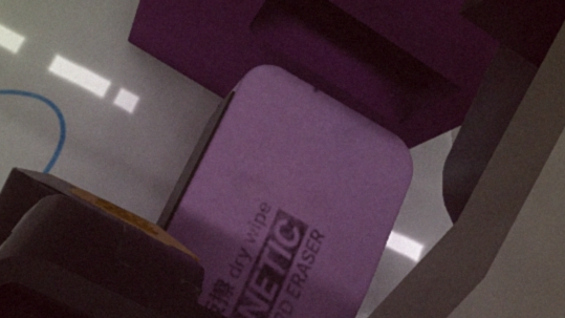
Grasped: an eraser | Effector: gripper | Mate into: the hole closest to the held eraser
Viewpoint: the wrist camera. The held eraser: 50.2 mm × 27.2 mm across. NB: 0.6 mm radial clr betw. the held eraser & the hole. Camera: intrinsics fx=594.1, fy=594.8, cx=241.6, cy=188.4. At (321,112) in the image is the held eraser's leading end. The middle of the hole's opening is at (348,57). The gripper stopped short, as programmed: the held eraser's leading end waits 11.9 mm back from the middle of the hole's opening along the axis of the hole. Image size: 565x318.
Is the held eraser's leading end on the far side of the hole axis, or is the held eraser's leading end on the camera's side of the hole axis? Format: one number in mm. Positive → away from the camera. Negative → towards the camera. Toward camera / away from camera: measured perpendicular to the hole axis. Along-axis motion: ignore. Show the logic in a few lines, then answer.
Leading end at (321,112), hole at (348,57)
Gap along the axis ≈ 11.9 mm
Pushed straight in, it lands at (337,77)
Its miss has a component of 22.5 px away from the camera
Scale that way ≈ 2.16 px/mm
Offset = 22.5 / 2.16 = 10.4 mm
Final answer: +10.4
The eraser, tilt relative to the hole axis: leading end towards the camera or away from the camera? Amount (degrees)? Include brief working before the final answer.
Leading end at (321,112)
50 mm back along its center line: (243,285)
If it were straight, that would be at (243,282)
The difference has a component of 3.3 px away from the camera
At about 0.79 px/mm, that's 3.3 / 0.79 = 4.2 mm
Its back end leans asin(4.2 / 50) = 5° that way, so its leading end points towards the camera
Final answer: towards, 5°
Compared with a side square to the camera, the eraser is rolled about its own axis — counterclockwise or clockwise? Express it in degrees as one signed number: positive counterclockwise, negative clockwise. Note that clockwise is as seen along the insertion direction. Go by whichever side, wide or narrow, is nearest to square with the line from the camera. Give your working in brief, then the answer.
Across its leading end, its midline runs from (256,74) to (383,148)
Square to the camera, that would run from (252,82) to (392,143)
So it's rolled about 16° clockwise
Final answer: -16
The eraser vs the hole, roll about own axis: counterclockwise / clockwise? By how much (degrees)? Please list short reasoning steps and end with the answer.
Across its leading end, its midline runs from (256,74) to (383,148)
Matched to the hole, that would run from (256,74) to (384,148)
So it's rolled about 1° clockwise
Final answer: clockwise, 1°
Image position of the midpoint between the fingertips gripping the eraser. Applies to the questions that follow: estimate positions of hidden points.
(243,292)
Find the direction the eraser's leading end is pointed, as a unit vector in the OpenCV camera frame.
[0.42, -0.88, 0.25]
